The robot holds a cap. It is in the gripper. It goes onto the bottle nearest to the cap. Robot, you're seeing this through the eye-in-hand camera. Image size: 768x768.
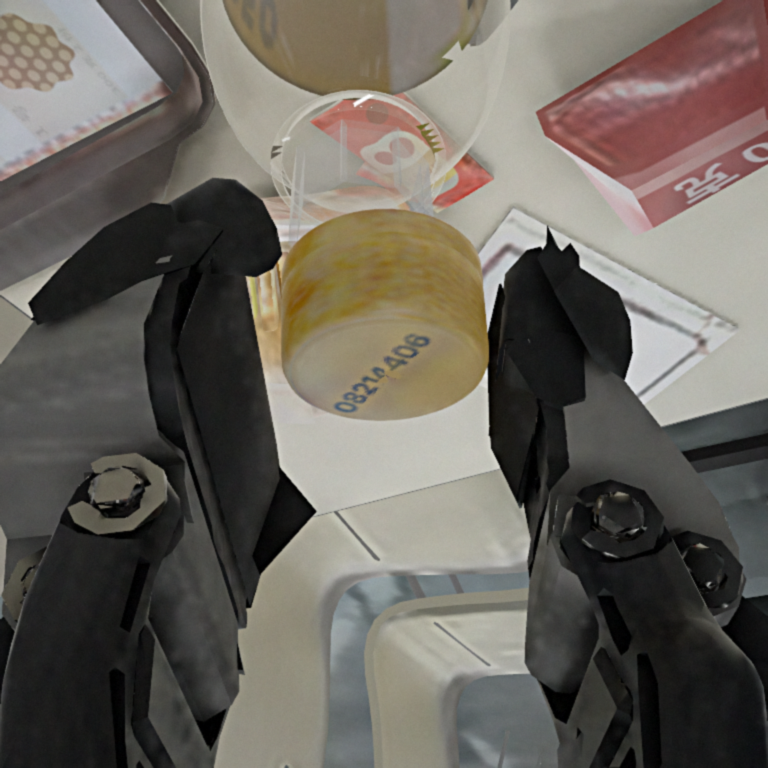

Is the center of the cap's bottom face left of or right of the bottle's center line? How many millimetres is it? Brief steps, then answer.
Leading end at [381, 275], bottle at [360, 231]
Gap along the axis ≈ 14.4 mm
Pushed straight on, it lands at [380, 209]
Its miss has a component of 20.2 px right
Scale that way ≈ 6.3 px/mm
Offset = 20.2 / 6.3 = 3.2 mm
Answer: right, 3.2 mm

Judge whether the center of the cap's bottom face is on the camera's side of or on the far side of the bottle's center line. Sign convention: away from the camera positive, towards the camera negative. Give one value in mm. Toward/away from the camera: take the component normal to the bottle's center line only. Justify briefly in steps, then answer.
Leading end at [381, 275], bottle at [360, 231]
Gap along the axis ≈ 14.4 mm
Pushed straight on, it lands at [380, 209]
Its miss has a component of 22.1 px towards the camera
Scale that way ≈ 4.74 px/mm
Offset = 22.1 / 4.74 = 4.7 mm
Answer: -4.7

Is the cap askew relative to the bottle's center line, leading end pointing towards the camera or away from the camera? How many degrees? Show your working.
Leading end at [381, 275]
10 mm back along its center line: [384, 331]
If it were straight, that would be at [383, 327]
The difference has a component of 4.4 px away from the camera
At about 4.65 px/mm, that's 4.4 / 4.65 = 0.9 mm
Its rear end leans asin(0.9 / 10) = 5° that way, so its leading end points towards the camera
Answer: towards, 5 degrees

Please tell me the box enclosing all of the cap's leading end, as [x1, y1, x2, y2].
[282, 207, 481, 332]

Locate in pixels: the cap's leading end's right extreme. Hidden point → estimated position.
[480, 273]

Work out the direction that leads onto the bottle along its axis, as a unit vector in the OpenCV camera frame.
[-0.02, -0.80, 0.60]

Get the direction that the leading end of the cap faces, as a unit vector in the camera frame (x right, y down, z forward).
[-0.03, -0.85, 0.52]

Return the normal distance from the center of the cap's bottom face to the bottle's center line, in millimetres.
5.7 mm
